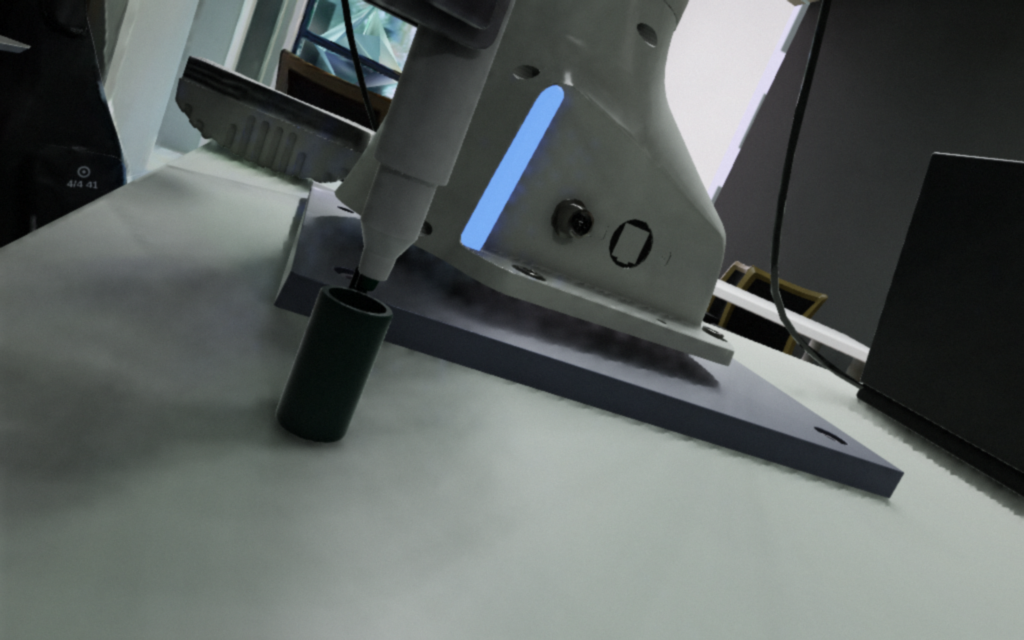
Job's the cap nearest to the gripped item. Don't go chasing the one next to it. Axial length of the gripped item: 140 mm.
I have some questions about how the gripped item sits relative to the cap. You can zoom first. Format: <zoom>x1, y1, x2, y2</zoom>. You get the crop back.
<zoom>290, 220, 460, 390</zoom>
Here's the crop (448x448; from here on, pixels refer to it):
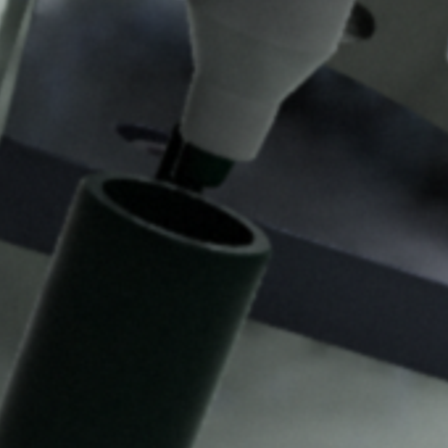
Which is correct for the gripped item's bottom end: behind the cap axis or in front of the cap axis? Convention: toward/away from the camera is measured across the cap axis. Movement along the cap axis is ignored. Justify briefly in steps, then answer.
Lower end at (202, 184), cap at (178, 213)
Gap along the axis ≈ 2.2 mm
Pushed straight in, it lands at (194, 207)
Its miss has a component of 11.0 px away from the viewer
Scale that way ≈ 2.77 px/mm
Offset = 11.0 / 2.77 = 4.0 mm
So: behind
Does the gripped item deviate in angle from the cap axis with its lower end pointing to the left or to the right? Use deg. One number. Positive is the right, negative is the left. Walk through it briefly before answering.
Lower end at (202, 184)
10 mm back along its center line: (239, 83)
If it were straight, that would be at (241, 82)
The difference has a component of 1.8 px to the left
At about 11.56 px/mm, that's 1.8 / 11.56 = 0.2 mm
Its rear end leans asin(0.2 / 10) = 1° that way, so its lower end points to the right
So: +1
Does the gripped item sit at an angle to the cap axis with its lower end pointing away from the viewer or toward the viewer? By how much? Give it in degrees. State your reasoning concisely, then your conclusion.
If it were straight, the gripped item would be seen about 77° from end-on
It's seen about 72° from end-on
Its rear end leans 77 - 72 = 5° toward the viewer, so its lower end points away from the viewer
So: away, 5°
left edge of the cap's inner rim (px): (101, 184)
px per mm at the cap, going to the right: 11.7
